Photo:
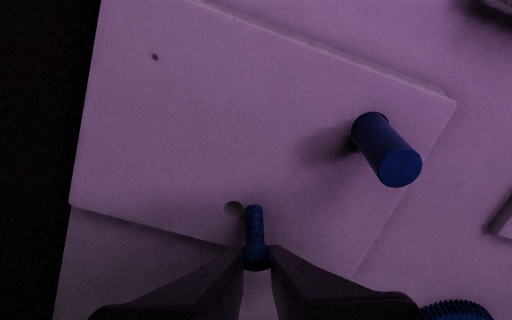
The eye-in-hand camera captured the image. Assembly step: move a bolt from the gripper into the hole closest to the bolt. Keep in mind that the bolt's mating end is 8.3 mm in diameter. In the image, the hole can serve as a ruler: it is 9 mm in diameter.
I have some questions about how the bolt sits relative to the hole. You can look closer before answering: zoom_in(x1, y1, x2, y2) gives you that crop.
zoom_in(190, 160, 310, 280)
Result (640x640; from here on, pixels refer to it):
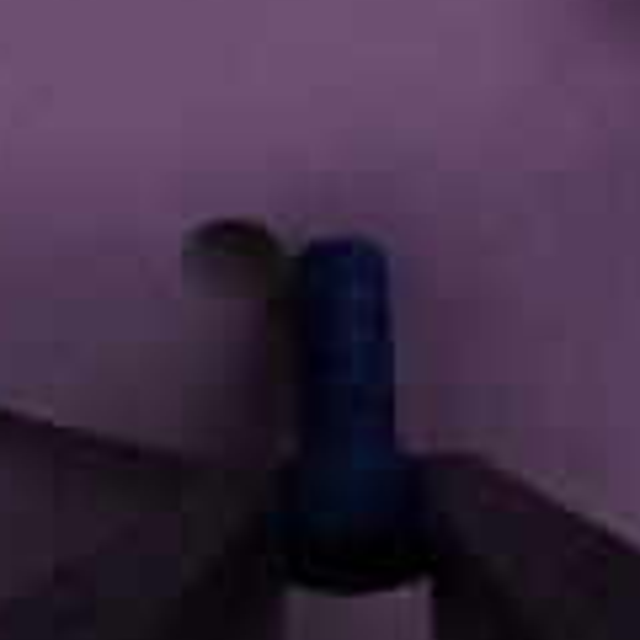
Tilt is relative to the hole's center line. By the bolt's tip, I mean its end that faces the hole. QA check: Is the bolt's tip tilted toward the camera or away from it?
The tip is tilted 26° toward the camera.
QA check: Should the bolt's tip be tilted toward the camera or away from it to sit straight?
The tip should be tilted 26° away from the camera.
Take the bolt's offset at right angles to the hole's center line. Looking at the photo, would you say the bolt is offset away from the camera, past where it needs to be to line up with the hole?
No
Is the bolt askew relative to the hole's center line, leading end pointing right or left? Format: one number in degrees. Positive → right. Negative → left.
-2
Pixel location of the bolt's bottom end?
[341, 260]
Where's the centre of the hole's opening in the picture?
[231, 261]
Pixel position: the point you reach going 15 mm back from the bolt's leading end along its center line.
[350, 415]
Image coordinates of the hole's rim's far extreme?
[231, 303]
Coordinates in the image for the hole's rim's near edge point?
[230, 219]
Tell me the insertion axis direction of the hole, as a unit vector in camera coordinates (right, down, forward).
[-0.03, -0.45, 0.89]
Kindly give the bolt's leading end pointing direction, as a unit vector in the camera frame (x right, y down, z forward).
[-0.05, -0.79, 0.61]
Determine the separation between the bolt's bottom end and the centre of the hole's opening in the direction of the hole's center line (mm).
3.2
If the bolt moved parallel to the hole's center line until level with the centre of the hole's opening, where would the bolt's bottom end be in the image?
[340, 239]
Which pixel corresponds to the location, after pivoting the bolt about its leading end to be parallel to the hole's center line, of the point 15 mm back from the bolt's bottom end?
[346, 363]
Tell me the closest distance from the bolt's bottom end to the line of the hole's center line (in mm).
10.1
